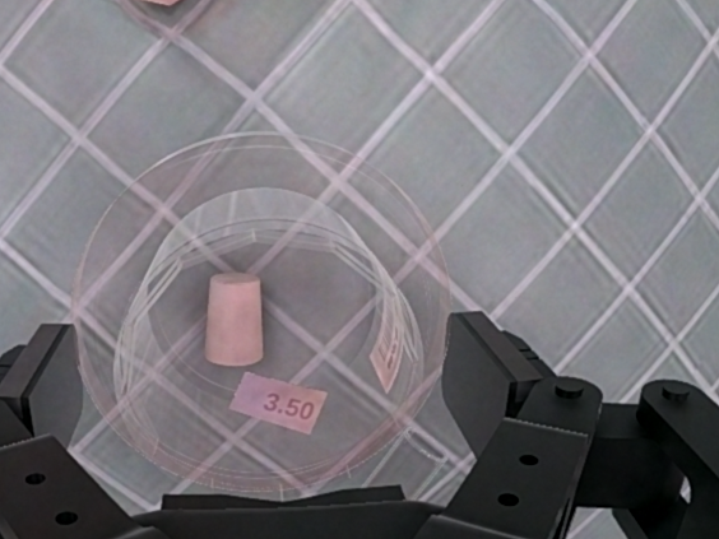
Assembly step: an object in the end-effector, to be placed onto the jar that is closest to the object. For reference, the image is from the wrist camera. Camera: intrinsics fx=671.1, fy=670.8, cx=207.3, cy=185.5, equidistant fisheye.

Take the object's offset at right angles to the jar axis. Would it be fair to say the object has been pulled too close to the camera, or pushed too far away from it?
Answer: pulled
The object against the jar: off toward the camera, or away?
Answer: toward the camera
